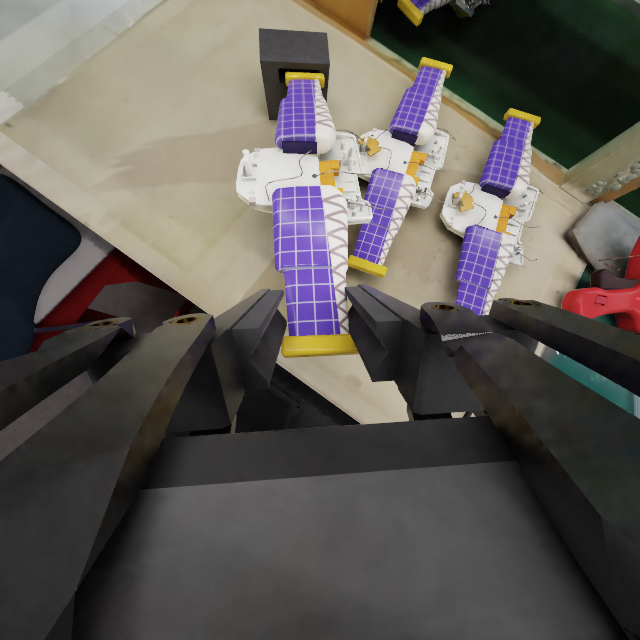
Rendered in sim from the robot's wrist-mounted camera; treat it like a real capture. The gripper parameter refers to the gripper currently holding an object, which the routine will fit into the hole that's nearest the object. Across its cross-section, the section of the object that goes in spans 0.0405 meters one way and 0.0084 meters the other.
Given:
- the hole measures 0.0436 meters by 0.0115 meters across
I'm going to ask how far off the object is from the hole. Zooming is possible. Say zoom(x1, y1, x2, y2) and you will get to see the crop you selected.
zoom(200, 40, 400, 240)
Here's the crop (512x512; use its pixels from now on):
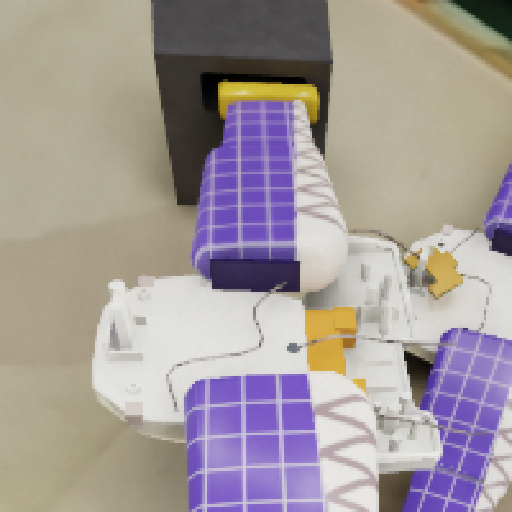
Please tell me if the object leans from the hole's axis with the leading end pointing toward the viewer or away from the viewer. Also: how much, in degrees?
away, 13.4°
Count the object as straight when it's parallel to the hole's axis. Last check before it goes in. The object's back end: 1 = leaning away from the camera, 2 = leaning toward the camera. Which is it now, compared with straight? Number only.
2
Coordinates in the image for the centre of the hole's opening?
(254, 94)
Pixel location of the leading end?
(268, 97)
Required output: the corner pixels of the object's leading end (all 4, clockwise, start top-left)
(218, 79), (317, 84), (316, 114), (220, 109)
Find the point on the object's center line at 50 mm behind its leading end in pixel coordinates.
(272, 160)
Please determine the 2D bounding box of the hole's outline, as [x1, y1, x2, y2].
[198, 72, 307, 115]
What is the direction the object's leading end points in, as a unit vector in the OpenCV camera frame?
[-0.06, -0.93, 0.37]
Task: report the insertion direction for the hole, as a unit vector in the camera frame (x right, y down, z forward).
[-0.07, -0.99, 0.14]
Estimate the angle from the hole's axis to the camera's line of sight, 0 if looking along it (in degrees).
30.6°
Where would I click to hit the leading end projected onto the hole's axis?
(254, 98)
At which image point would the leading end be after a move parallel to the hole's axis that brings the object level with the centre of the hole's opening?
(268, 93)
